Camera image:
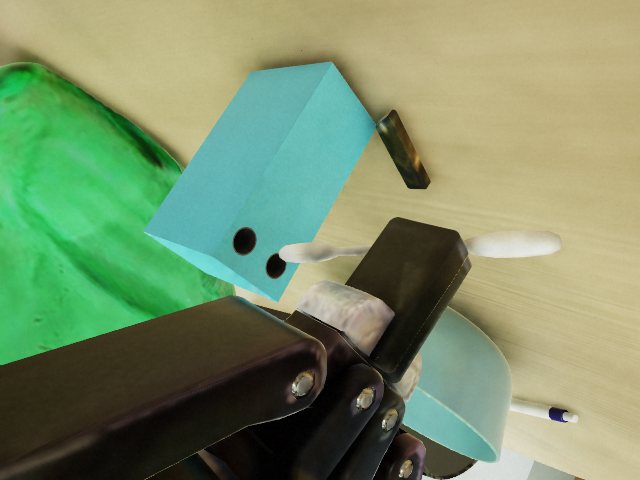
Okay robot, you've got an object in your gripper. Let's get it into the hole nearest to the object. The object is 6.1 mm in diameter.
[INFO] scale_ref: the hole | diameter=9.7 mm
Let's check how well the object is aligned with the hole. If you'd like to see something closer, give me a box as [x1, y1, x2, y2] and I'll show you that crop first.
[140, 170, 350, 380]
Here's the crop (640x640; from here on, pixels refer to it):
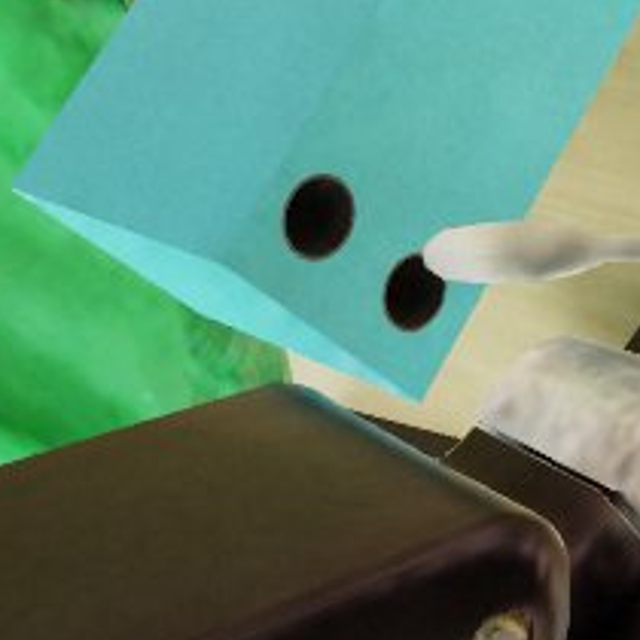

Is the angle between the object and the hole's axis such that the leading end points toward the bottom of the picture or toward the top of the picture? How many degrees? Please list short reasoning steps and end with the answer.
Leading end at [429, 255]
20 mm back along its center line: [585, 249]
If it were straight, that would be at [562, 295]
The difference has a component of 51.6 px toward the top of the picture
At about 10.4 px/mm, that's 51.6 / 10.4 = 5.0 mm
Its back end leans asin(5.0 / 20) = 14° that way, so its leading end points toward the bottom of the picture
Final answer: down, 14 deg

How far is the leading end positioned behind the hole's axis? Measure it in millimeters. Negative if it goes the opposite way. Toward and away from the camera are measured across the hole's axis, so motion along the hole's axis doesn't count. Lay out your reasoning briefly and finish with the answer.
Leading end at [429, 255], hole at [319, 217]
Gap along the axis ≈ 28.0 mm
Pushed straight in, it lands at [278, 210]
Its miss has a component of 40.9 px toward the viewer
Scale that way ≈ 6.82 px/mm
Offset = 40.9 / 6.82 = 6.0 mm
Final answer: -6.0

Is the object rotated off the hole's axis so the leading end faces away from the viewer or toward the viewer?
toward

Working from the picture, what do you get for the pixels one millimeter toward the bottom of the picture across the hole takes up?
8.3

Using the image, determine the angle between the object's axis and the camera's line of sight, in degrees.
49 deg

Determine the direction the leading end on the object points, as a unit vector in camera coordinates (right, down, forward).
[-0.80, 0.05, 0.59]
